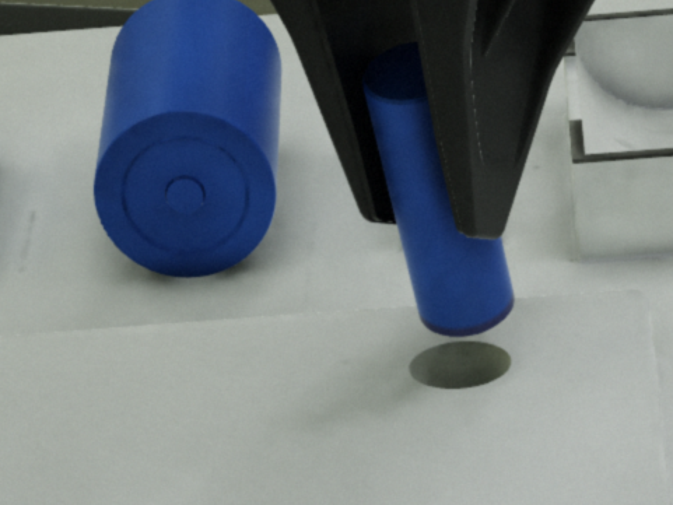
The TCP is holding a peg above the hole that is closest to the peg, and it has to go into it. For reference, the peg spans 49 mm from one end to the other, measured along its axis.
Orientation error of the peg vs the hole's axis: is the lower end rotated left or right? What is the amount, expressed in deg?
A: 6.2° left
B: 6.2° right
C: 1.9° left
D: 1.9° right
B

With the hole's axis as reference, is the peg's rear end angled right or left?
Left

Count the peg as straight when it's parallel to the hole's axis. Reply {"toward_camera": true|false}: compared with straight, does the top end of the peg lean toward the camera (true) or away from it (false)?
{"toward_camera": true}

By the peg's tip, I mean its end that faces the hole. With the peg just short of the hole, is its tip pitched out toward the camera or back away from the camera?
Back away from the camera

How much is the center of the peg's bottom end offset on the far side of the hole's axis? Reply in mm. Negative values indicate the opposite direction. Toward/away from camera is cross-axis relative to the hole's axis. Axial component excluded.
3.0

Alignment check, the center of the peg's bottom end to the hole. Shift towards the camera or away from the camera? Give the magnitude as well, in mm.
Towards, 3.0 mm
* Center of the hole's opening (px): (460, 364)
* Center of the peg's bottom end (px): (467, 306)
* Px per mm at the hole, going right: 6.0
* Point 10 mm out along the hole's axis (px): (455, 310)
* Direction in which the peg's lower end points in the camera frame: [0.19, 0.74, 0.64]
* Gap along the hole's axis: 9.0 mm
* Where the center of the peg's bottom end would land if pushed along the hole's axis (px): (471, 355)
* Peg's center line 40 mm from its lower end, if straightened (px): (448, 85)
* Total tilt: 14.4°
